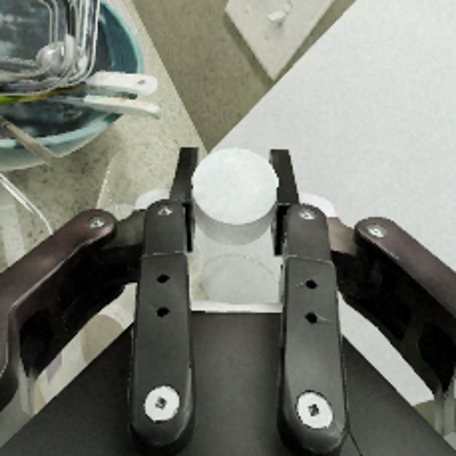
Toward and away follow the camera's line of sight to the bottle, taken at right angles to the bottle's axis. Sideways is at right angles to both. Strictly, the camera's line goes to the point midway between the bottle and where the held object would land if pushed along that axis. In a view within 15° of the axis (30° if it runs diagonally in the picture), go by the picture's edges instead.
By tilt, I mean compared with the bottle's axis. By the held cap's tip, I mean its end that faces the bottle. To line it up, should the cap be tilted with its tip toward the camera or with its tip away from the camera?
Tilt it 22° with its tip toward the camera.
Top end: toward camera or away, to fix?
away
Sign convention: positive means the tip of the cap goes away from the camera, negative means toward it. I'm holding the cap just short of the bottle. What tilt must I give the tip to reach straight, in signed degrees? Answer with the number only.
-22
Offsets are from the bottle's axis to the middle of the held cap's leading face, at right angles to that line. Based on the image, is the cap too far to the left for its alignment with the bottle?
No
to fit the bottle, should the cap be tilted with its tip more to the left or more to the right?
left
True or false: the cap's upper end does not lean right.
true
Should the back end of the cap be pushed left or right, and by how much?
Right, 17°
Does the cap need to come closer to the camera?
Yes.
